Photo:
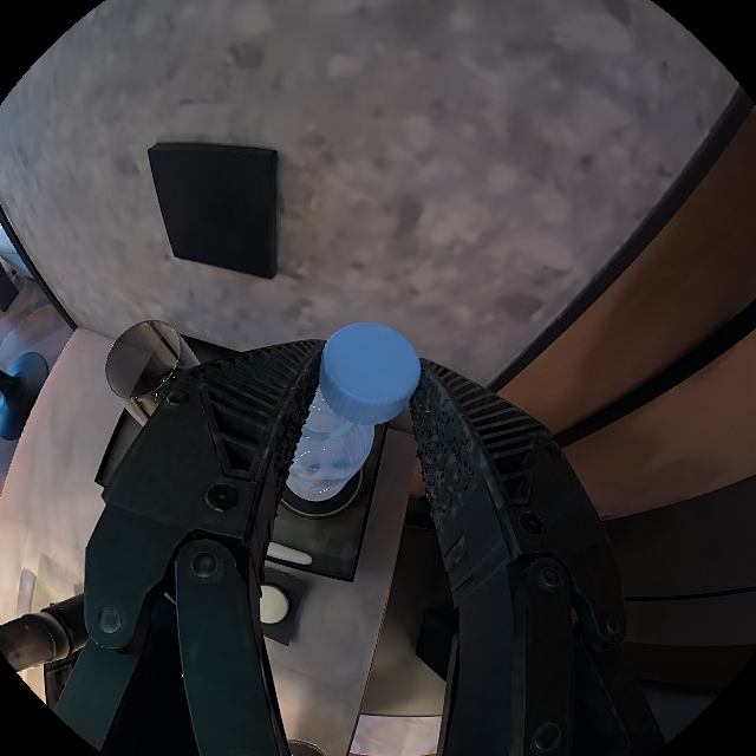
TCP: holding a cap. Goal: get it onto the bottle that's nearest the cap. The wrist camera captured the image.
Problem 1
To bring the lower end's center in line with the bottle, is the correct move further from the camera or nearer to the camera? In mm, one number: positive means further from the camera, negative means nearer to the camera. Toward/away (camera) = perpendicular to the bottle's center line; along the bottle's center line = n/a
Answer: 5
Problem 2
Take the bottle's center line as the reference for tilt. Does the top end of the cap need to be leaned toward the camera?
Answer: Yes
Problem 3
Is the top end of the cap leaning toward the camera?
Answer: No
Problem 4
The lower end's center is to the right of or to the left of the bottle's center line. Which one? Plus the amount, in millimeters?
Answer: 14 mm right
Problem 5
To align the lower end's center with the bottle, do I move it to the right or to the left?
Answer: left
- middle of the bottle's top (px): (323, 396)
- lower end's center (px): (365, 383)
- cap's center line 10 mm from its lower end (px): (370, 366)
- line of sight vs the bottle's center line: 24 degrees
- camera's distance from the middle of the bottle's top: 13.5 cm
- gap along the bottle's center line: 30 mm
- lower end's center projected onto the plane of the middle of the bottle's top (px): (352, 415)
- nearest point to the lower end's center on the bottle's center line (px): (328, 359)
